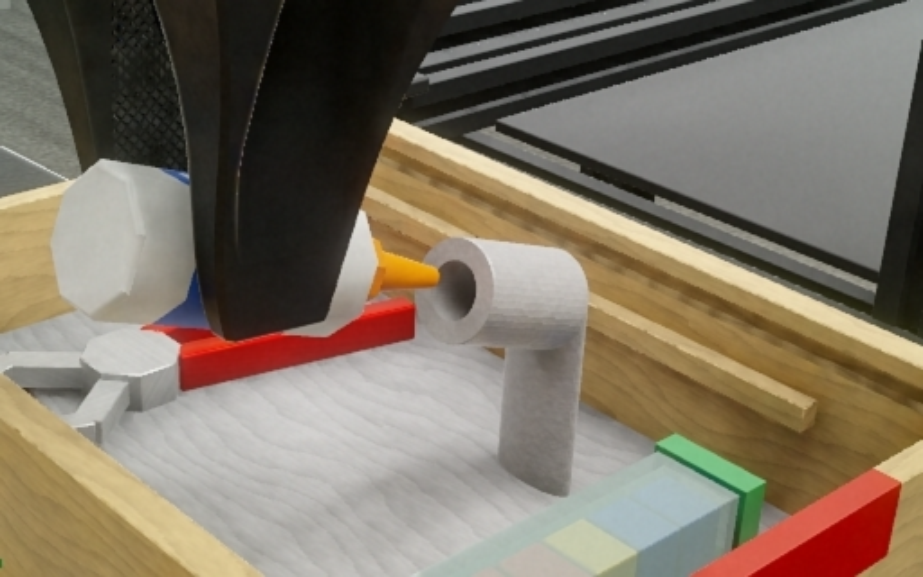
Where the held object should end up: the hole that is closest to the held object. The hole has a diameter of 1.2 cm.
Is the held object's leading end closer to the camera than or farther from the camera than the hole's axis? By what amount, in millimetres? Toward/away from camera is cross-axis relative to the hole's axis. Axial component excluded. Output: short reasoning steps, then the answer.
Leading end at (432, 277), hole at (453, 290)
Gap along the axis ≈ 3.4 mm
Pushed straight in, it lands at (444, 278)
Its miss has a component of 9.8 px farther from the camera
Scale that way ≈ 3.77 px/mm
Offset = 9.8 / 3.77 = 2.6 mm
Answer: Farther, 2.6 mm
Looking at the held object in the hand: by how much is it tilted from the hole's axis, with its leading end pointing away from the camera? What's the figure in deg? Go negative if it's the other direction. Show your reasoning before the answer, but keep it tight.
If it were straight, the held object would be seen about 43° from end-on
It's seen about 44° from end-on
Its back end leans 44 - 43 = 1° farther from the camera, so its leading end points closer to the camera
Answer: -1
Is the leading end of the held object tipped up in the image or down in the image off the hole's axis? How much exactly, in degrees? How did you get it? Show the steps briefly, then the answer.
Leading end at (432, 277)
50 mm back along its center line: (229, 254)
If it were straight, that would be at (232, 259)
The difference has a component of 4.6 px up in the image
At about 5.85 px/mm, that's 4.6 / 5.85 = 0.8 mm
Its back end leans asin(0.8 / 50) = 1° that way, so its leading end points down in the image
Answer: Down, 1°
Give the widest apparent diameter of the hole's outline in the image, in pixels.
62 px
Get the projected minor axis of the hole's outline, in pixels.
45 px
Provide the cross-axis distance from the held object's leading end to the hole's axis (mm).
3.4 mm
